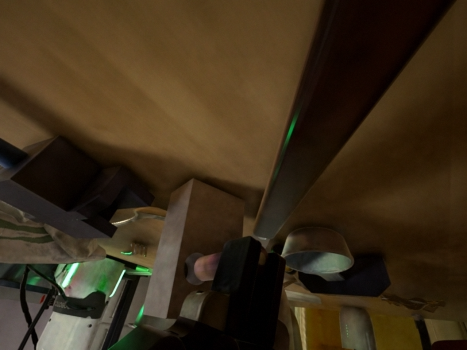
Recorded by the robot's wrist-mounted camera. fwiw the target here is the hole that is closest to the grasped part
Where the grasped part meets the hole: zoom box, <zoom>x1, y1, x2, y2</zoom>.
<zoom>150, 230, 250, 330</zoom>
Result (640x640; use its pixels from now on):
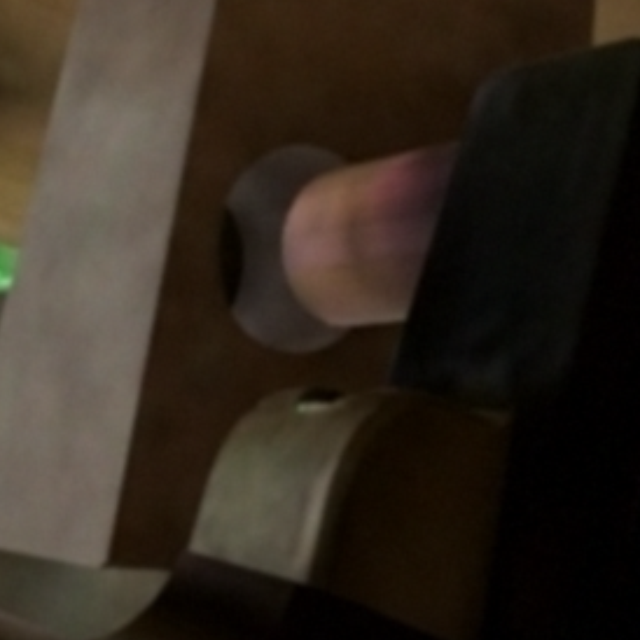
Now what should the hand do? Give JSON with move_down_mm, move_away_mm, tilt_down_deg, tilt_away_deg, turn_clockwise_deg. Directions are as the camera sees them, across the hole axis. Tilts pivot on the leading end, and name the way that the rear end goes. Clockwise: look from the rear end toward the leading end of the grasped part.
{"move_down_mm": -0.5, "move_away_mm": 2.2, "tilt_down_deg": 1, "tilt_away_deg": 0, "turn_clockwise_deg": 0}
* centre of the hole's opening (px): (301, 245)
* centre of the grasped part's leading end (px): (342, 246)
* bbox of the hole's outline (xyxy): [215, 145, 381, 352]
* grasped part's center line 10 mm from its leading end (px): (400, 236)
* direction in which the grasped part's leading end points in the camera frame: [-0.64, 0.38, 0.67]
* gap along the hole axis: 11.1 mm
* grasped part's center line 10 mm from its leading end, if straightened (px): (400, 238)
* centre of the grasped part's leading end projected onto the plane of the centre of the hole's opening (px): (283, 253)
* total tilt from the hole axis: 1.2°
